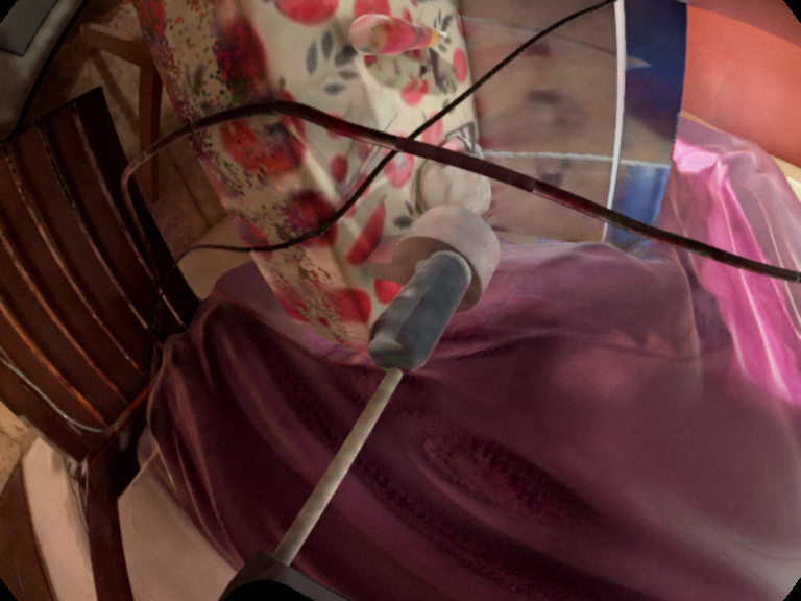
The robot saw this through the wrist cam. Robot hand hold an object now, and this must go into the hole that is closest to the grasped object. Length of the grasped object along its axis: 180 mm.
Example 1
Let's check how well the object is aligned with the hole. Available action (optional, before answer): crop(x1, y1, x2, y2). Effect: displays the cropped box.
crop(310, 170, 570, 430)
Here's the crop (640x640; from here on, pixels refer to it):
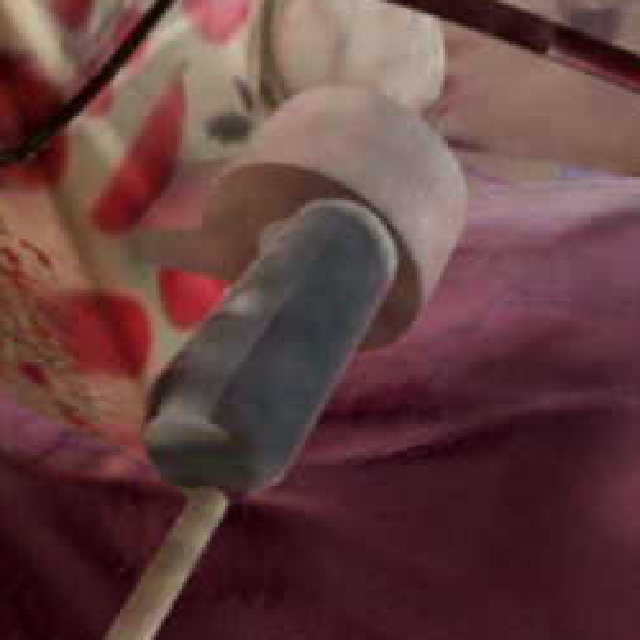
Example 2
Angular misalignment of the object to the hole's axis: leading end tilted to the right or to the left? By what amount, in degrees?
0°
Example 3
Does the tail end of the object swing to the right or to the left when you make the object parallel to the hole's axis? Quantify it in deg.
0°
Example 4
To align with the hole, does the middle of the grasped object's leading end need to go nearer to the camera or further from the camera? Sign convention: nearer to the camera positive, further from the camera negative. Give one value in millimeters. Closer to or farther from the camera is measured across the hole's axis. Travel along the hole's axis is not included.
-18.3
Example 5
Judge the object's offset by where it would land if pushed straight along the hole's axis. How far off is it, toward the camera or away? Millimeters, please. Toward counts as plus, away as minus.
+18.3 mm
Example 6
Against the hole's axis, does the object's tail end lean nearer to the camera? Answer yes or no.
Yes
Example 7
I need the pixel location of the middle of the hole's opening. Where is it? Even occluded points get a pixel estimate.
[306, 264]
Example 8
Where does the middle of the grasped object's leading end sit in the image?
[347, 241]
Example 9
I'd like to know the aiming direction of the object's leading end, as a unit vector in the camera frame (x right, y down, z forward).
[0.41, -0.54, 0.73]
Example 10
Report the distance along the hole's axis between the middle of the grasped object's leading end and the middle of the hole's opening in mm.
5.0 mm
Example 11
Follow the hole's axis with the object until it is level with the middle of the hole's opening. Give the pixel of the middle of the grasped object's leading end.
[358, 225]
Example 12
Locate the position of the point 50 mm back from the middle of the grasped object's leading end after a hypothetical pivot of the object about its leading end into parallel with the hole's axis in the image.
[215, 443]
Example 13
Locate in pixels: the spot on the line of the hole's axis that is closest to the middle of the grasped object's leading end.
[296, 279]
